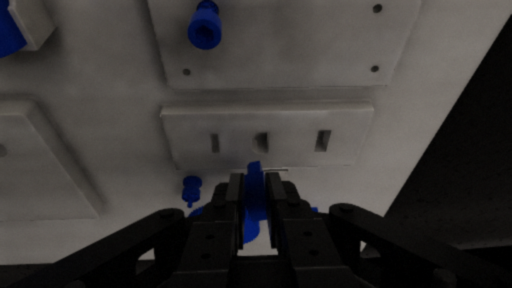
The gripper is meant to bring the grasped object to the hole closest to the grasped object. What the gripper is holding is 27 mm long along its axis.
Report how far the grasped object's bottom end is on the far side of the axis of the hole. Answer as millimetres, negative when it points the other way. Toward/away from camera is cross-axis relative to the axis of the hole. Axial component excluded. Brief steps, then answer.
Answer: Leading end at [256, 171], hole at [260, 143]
Gap along the axis ≈ 14.9 mm
Pushed straight in, it lands at [255, 152]
Its miss has a component of 8.0 px farther from the camera
Scale that way ≈ 1.09 px/mm
Offset = 8.0 / 1.09 = 7.3 mm
So: 7.3
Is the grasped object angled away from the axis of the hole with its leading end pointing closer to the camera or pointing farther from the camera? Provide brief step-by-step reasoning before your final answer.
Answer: Leading end at [256, 171]
20 mm back along its center line: [257, 198]
If it were straight, that would be at [258, 200]
The difference has a component of 1.8 px closer to the camera
At about 1.0 px/mm, that's 1.8 / 1.0 = 1.8 mm
Its rear end leans asin(1.8 / 20) = 5° that way, so its leading end points farther from the camera
So: farther
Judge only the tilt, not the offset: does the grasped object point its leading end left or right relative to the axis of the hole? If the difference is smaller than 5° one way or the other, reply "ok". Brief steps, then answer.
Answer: Leading end at [256, 171]
20 mm back along its center line: [257, 198]
If it were straight, that would be at [258, 200]
The difference has a component of 0.1 px left
At about 1.86 px/mm, that's 0.1 / 1.86 = 0.1 mm
Its rear end leans asin(0.1 / 20) = 0° that way
So: ok
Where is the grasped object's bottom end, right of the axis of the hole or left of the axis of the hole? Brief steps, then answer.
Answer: Leading end at [256, 171], hole at [260, 143]
Gap along the axis ≈ 14.9 mm
Pushed straight in, it lands at [255, 152]
Its miss has a component of 5.6 px left
Scale that way ≈ 1.65 px/mm
Offset = 5.6 / 1.65 = 3.4 mm
So: left
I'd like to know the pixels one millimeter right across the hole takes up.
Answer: 1.7
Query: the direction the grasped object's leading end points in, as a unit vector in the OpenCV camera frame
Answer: [-0.04, -0.68, 0.74]
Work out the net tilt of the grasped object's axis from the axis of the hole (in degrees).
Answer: 5
